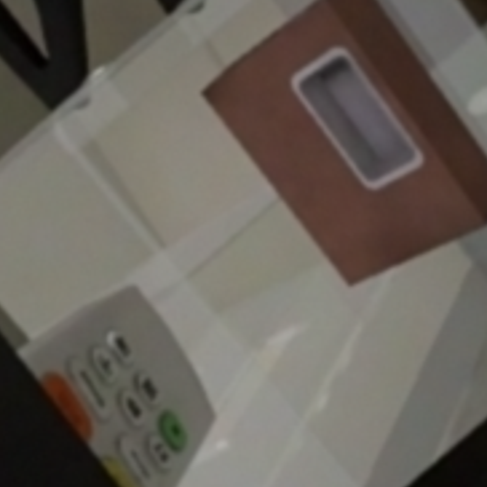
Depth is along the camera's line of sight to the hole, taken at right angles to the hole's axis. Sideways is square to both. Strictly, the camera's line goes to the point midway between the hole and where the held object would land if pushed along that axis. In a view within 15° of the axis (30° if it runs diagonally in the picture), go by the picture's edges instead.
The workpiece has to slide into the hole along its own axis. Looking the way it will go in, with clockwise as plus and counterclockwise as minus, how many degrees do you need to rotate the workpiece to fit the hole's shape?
-6°
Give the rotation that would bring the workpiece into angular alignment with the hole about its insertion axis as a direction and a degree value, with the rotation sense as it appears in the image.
anticlockwise 6 deg
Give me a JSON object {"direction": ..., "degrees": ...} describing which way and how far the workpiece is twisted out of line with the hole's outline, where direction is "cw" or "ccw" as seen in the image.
{"direction": "cw", "degrees": 6}
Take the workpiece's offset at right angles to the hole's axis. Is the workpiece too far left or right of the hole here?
left
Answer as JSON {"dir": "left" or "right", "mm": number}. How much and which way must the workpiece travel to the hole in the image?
{"dir": "right", "mm": 2.3}
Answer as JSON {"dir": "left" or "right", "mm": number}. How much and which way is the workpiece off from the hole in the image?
{"dir": "left", "mm": 2.3}
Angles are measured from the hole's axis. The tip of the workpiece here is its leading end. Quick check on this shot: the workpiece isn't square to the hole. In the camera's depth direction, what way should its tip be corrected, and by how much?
Toward the camera, 9°
